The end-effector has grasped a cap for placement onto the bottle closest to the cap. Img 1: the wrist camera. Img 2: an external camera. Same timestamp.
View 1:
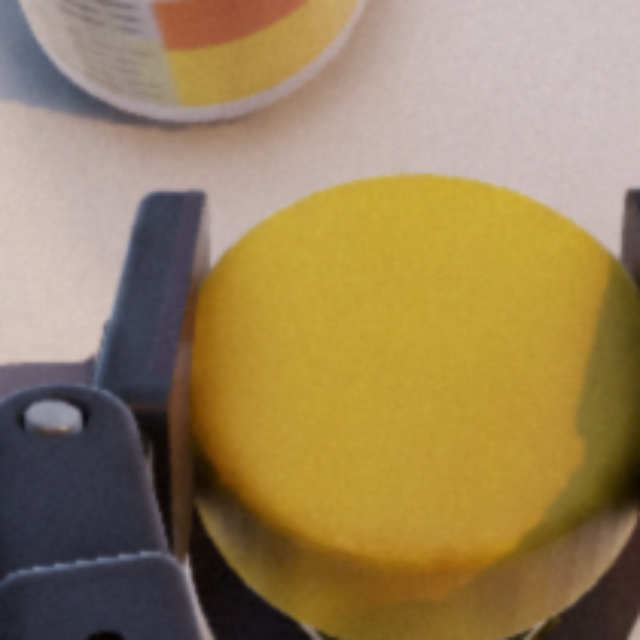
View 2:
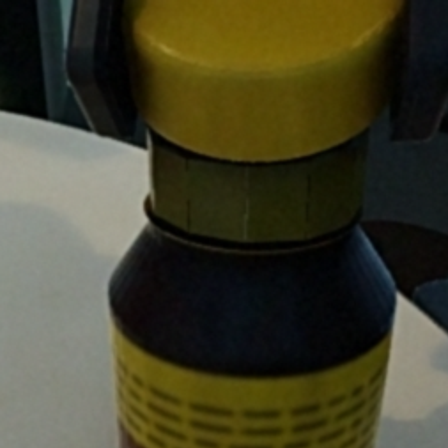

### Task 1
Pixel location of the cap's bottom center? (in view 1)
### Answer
(416, 451)

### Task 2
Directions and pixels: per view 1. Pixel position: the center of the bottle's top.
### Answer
(422, 472)

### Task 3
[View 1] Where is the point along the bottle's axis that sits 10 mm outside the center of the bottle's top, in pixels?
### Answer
(423, 451)

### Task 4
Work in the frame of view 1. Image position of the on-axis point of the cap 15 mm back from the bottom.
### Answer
(420, 353)

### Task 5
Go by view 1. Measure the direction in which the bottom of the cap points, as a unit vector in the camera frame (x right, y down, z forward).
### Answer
[0.00, 0.69, 0.72]

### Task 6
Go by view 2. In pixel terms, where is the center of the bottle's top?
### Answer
(255, 125)

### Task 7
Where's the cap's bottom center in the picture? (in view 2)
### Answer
(261, 75)

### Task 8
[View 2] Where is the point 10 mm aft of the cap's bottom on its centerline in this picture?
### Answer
(261, 20)

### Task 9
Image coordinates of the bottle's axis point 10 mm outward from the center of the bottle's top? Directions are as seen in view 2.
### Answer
(257, 64)

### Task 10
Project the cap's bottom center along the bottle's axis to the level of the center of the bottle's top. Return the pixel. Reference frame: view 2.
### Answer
(259, 126)

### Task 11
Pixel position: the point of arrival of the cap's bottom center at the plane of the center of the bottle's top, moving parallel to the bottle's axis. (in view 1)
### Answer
(415, 468)

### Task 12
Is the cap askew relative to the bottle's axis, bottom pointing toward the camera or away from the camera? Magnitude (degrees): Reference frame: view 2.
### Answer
away, 23 degrees

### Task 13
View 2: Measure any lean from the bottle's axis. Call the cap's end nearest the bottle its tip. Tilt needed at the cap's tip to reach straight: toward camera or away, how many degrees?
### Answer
Toward, 23°

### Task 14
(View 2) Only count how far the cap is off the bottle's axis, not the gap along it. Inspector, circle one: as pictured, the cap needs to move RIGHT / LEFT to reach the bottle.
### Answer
Left

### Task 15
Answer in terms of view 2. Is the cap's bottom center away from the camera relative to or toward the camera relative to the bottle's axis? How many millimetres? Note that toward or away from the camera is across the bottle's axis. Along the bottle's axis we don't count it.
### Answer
toward, 0.4 mm

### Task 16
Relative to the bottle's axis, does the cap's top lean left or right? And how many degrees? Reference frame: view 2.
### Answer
left, 2 degrees

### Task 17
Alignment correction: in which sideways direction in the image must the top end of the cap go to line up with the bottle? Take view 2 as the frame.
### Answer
Right
